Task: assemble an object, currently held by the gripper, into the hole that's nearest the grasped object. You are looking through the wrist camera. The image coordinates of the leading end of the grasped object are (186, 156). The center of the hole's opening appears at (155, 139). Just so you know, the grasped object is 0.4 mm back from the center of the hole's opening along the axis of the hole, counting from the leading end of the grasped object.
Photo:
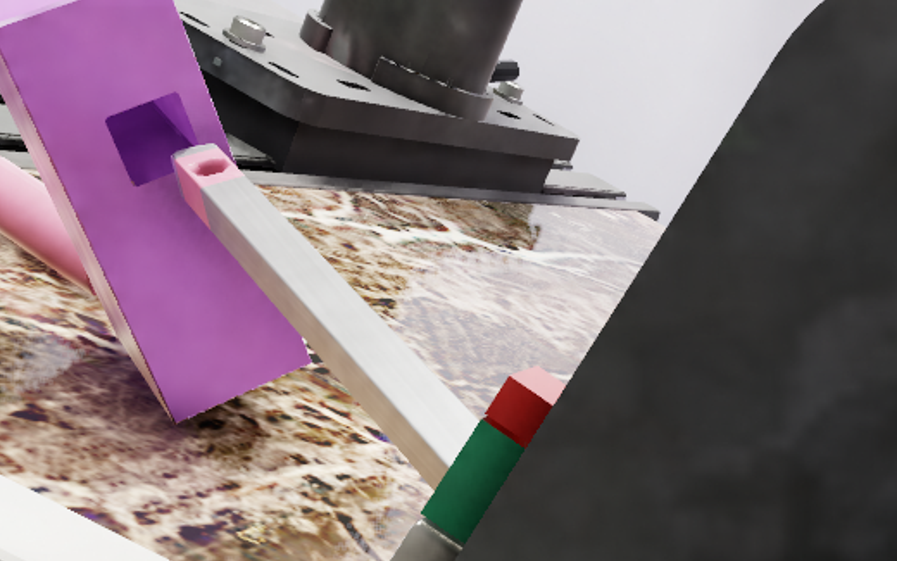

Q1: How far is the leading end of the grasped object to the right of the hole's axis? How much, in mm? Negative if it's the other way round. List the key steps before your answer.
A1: Leading end at (186, 156), hole at (155, 139)
Gap along the axis ≈ 0.4 mm
Pushed straight in, it lands at (185, 155)
Its miss has a component of 25.5 px to the right
Scale that way ≈ 6.58 px/mm
Offset = 25.5 / 6.58 = 3.9 mm
Answer: 3.9
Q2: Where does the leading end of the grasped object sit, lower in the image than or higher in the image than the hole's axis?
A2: Lower
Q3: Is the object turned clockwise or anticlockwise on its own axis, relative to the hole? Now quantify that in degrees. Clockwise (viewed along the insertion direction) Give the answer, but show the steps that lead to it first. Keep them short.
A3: Across its leading end, its midline runs from (174, 159) to (197, 153)
Matched to the hole, that would run from (174, 161) to (197, 152)
So it's rolled about 7° clockwise
Answer: Clockwise, 7 degrees
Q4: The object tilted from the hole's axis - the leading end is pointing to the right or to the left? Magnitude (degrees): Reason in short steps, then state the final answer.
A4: Leading end at (186, 156)
50 mm back along its center line: (302, 285)
If it were straight, that would be at (299, 284)
The difference has a component of 2.9 px to the right
At about 7.4 px/mm, that's 2.9 / 7.4 = 0.4 mm
Its rear end leans asin(0.4 / 50) = 0° that way
Answer: 0 degrees
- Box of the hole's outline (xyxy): [103, 90, 205, 188]
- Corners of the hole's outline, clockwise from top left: (103, 118), (177, 90), (205, 160), (133, 188)
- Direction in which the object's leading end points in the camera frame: [-0.54, -0.51, 0.67]
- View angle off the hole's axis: 24 degrees
